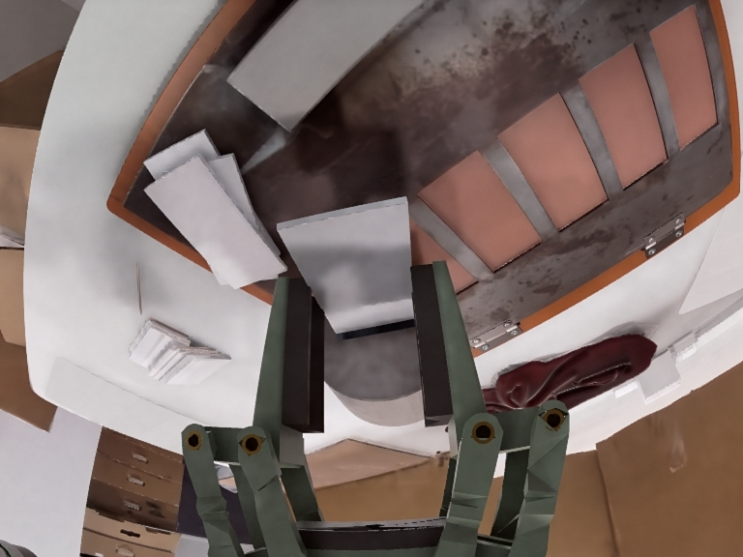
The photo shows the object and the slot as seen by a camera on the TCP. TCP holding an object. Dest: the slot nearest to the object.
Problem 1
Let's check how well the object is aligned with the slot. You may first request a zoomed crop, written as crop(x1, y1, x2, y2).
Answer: crop(250, 110, 500, 360)
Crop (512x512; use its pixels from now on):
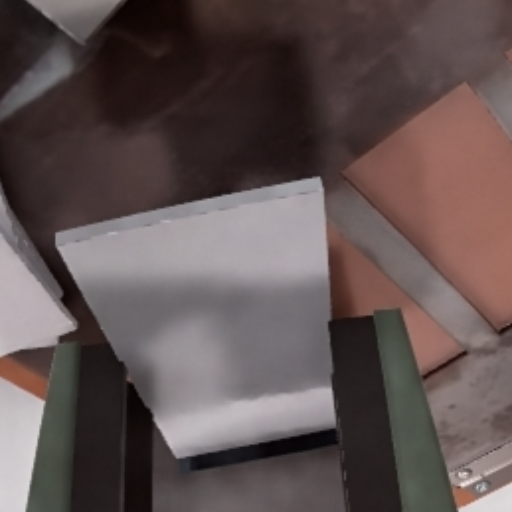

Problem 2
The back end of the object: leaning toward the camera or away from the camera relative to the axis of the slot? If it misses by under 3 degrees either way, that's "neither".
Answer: Toward

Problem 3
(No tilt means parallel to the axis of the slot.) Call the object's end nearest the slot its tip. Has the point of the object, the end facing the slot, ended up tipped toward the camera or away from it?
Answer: Away from it

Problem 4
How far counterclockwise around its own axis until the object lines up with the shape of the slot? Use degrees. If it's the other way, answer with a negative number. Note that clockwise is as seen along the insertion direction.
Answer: -3

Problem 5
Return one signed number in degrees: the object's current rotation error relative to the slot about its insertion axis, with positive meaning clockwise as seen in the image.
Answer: -3

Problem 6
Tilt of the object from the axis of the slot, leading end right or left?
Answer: Left

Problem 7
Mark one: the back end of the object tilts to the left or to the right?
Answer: right

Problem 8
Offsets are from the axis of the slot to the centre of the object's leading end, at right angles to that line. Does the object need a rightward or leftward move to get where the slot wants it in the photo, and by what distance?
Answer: Rightward, 3 mm

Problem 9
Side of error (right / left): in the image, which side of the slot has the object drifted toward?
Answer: Left

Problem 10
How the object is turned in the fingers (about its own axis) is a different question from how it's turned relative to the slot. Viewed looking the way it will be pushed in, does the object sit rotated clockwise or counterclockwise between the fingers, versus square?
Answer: counterclockwise

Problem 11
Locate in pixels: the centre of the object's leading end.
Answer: (255, 438)

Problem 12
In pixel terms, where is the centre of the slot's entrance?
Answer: (271, 447)

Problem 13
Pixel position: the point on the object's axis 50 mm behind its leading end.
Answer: (217, 314)

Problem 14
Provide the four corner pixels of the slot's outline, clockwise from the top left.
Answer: (190, 454), (354, 422), (357, 440), (190, 471)

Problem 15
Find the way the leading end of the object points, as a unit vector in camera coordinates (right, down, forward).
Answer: [0.12, 0.49, 0.86]

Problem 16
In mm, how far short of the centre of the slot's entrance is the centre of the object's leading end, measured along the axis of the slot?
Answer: 5 mm

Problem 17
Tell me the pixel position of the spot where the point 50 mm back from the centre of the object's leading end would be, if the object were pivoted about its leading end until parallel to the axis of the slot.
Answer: (186, 269)

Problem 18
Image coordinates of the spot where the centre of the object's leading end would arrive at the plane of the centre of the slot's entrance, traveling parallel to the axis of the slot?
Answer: (260, 451)

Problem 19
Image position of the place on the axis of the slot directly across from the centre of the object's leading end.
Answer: (267, 435)
